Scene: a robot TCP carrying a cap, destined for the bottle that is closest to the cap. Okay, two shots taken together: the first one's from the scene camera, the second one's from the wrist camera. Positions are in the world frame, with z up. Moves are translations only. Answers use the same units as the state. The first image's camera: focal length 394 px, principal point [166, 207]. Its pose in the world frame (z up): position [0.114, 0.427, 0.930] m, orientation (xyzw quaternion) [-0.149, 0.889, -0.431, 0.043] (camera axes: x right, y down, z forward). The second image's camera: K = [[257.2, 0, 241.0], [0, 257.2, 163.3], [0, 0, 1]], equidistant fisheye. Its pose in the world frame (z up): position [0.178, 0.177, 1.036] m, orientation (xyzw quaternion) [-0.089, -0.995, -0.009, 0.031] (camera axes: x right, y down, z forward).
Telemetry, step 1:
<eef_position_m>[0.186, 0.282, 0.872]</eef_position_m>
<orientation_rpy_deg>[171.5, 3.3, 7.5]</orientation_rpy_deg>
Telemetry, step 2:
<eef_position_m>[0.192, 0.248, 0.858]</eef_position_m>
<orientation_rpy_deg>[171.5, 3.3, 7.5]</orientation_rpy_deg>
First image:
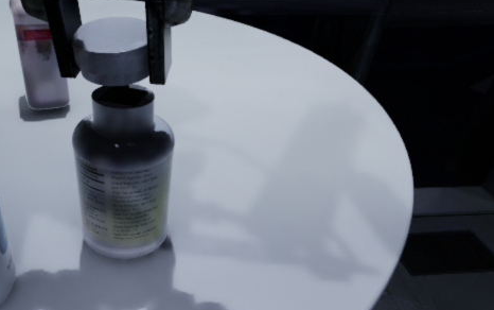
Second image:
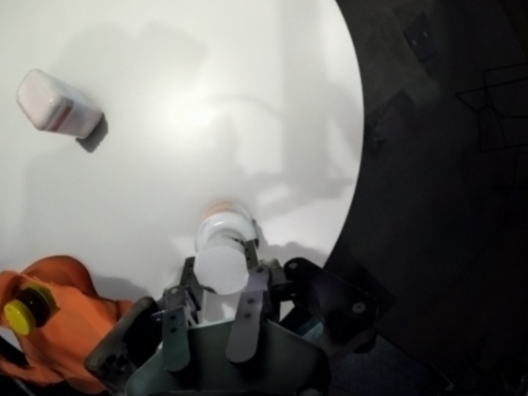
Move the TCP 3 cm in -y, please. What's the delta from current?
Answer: [0.000, -0.030, 0.000]
